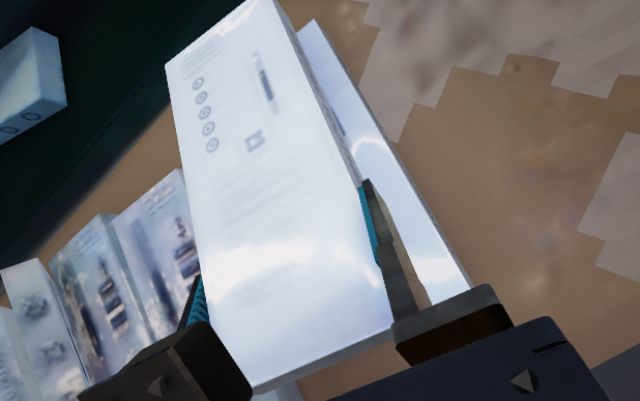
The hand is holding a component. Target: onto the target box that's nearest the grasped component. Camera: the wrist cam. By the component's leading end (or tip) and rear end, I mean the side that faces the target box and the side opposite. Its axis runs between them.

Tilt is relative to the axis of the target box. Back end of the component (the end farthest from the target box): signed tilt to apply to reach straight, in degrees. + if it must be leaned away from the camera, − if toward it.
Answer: -9.2°
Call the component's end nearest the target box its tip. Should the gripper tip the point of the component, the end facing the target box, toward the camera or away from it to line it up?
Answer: Away from it
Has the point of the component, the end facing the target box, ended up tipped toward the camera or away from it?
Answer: Toward the camera
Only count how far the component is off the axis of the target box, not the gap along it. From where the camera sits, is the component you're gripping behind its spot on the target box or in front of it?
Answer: Behind
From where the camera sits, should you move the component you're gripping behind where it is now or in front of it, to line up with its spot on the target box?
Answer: In front
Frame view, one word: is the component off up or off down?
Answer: down
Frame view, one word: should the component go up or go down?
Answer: up
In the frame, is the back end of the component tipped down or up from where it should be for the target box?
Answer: up
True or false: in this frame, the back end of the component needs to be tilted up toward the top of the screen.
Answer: False
